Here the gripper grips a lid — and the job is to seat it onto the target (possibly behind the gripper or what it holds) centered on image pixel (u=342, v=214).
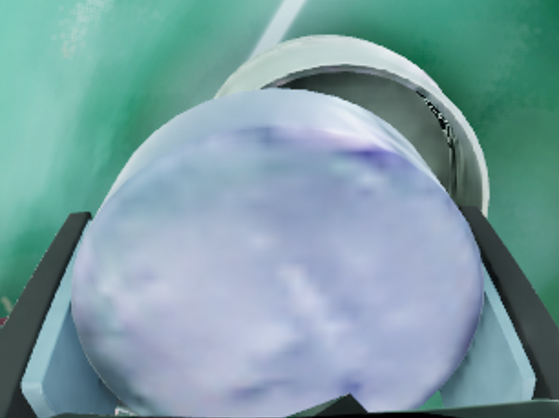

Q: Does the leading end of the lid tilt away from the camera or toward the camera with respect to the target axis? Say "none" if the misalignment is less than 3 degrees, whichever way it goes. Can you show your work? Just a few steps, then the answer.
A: Leading end at (276, 262)
20 mm back along its center line: (280, 339)
If it were straight, that would be at (276, 331)
The difference has a component of 8.5 px away from the camera
At about 5.48 px/mm, that's 8.5 / 5.48 = 1.6 mm
Its back end leans asin(1.6 / 20) = 5° that way, so its leading end points toward the camera
So: toward
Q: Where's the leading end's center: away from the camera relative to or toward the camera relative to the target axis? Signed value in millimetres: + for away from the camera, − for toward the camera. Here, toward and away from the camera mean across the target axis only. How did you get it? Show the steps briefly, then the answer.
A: Leading end at (276, 262), target at (342, 214)
Gap along the axis ≈ 7.8 mm
Pushed straight on, it lands at (276, 242)
Its miss has a component of 19.4 px away from the camera
Scale that way ≈ 4.77 px/mm
Offset = 19.4 / 4.77 = 4.1 mm
So: +4.1
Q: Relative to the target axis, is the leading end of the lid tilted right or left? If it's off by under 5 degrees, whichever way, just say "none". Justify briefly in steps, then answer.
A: Leading end at (276, 262)
20 mm back along its center line: (280, 339)
If it were straight, that would be at (276, 331)
The difference has a component of 2.5 px right
At about 6.91 px/mm, that's 2.5 / 6.91 = 0.4 mm
Its back end leans asin(0.4 / 20) = 1° that way, so its leading end points left
So: none
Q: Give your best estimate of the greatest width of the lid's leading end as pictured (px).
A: 343
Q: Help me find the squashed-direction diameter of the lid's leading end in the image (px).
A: 290
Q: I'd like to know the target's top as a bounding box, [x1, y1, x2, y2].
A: [186, 56, 487, 337]
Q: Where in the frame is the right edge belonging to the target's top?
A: (490, 198)
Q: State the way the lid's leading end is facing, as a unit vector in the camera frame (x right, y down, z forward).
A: [-0.02, -0.62, 0.78]
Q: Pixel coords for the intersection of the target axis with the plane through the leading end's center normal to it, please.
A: (347, 232)
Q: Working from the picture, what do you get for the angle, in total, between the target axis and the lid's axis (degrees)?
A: 5
